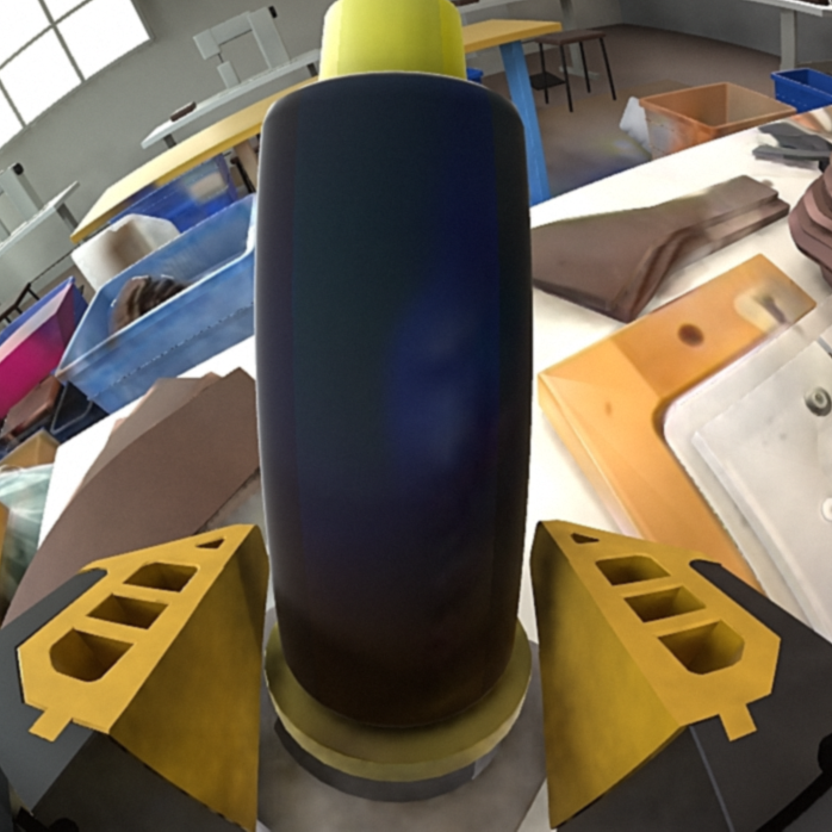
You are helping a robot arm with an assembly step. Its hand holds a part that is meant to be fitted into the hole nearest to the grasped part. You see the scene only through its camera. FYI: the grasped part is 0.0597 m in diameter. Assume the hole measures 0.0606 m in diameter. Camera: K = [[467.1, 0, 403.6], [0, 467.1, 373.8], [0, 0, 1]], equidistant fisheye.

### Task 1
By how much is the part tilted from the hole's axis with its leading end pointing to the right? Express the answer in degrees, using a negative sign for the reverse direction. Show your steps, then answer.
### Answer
Leading end at (398, 669)
50 mm back along its center line: (395, 497)
If it were straight, that would be at (443, 500)
The difference has a component of 46.5 px to the left
At about 5.75 px/mm, that's 46.5 / 5.75 = 8.1 mm
Its back end leans asin(8.1 / 50) = 9° that way, so its leading end points to the right
=> 9
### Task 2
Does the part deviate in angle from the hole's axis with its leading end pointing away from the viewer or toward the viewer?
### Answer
Away
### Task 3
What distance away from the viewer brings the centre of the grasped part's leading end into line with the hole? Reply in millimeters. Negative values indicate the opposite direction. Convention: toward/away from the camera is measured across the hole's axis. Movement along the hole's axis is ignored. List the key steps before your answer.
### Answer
Leading end at (398, 669), hole at (390, 696)
Gap along the axis ≈ 12.4 mm
Pushed straight in, it lands at (390, 696)
Its miss has a component of 0.0 px toward the viewer
Scale that way ≈ 3.08 px/mm
Offset = 0.0 / 3.08 = 0.0 mm
=> 0.0
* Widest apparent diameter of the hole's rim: 240 px
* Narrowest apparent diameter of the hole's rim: 186 px
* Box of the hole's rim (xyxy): [268, 613, 506, 802]
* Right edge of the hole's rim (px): (506, 719)
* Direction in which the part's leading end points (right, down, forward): [0.00, 0.95, 0.30]
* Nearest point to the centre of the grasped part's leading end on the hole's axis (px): (397, 669)
